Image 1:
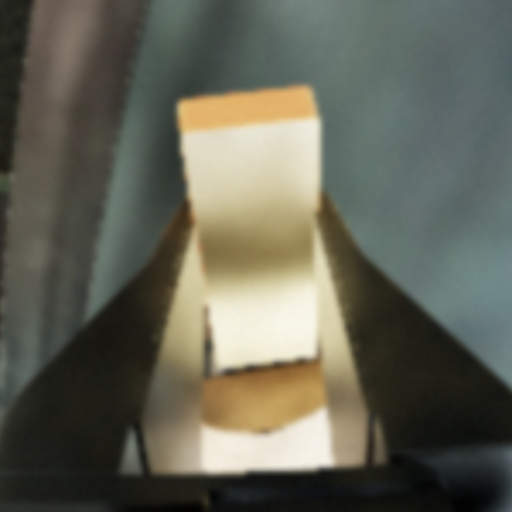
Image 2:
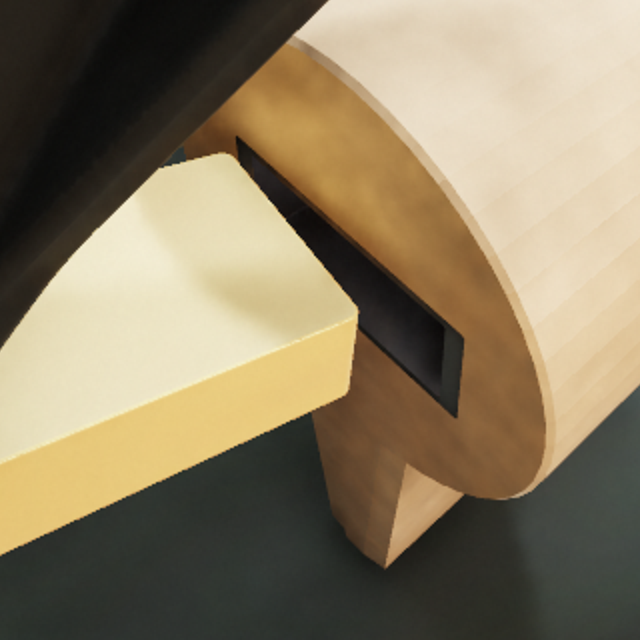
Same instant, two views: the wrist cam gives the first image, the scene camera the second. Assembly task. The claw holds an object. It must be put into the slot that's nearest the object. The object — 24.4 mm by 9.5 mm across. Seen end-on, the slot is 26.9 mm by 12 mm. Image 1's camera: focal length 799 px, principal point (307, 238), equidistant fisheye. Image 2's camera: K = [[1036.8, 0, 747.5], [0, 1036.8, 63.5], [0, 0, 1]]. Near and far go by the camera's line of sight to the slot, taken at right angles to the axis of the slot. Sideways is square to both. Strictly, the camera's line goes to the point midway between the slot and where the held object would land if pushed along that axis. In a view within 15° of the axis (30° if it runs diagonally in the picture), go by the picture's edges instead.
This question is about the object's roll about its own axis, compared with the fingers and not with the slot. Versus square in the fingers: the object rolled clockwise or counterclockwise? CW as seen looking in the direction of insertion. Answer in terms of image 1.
Counterclockwise
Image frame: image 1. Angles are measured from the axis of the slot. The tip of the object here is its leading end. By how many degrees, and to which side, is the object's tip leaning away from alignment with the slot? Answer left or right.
8 degrees, left
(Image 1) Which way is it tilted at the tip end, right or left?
left
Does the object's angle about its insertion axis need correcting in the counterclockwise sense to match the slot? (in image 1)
No.
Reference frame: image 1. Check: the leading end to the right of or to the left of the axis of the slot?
Right
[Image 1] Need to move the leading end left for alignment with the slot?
Yes
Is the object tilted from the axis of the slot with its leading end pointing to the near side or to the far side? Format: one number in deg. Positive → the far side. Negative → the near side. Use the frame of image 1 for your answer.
+12
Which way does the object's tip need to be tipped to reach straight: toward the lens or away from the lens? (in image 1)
Toward the lens, by 12°.
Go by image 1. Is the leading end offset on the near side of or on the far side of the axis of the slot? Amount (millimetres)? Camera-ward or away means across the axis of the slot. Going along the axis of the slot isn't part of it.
Near side, 4 mm
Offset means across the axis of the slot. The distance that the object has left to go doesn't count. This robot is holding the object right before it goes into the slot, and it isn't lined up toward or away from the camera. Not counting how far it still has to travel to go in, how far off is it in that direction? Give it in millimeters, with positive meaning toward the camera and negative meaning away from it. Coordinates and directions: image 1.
+4 mm
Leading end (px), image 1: (265, 347)
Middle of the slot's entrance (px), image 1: (261, 349)
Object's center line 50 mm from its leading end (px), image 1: (254, 206)
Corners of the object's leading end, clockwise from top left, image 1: (215, 337), (311, 325), (317, 356), (218, 369)
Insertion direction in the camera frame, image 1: [0.19, 0.76, 0.62]
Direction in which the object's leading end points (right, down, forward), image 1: [0.00, 0.66, 0.75]
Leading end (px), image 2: (288, 266)
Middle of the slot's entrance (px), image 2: (345, 276)
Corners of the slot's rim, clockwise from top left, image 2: (251, 154), (445, 327), (440, 398), (260, 232)
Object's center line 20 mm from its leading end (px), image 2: (32, 356)
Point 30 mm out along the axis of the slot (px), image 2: (6, 505)
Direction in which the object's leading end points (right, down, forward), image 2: [0.66, -0.20, 0.73]
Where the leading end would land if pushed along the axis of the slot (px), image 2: (330, 239)
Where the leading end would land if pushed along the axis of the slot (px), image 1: (269, 359)
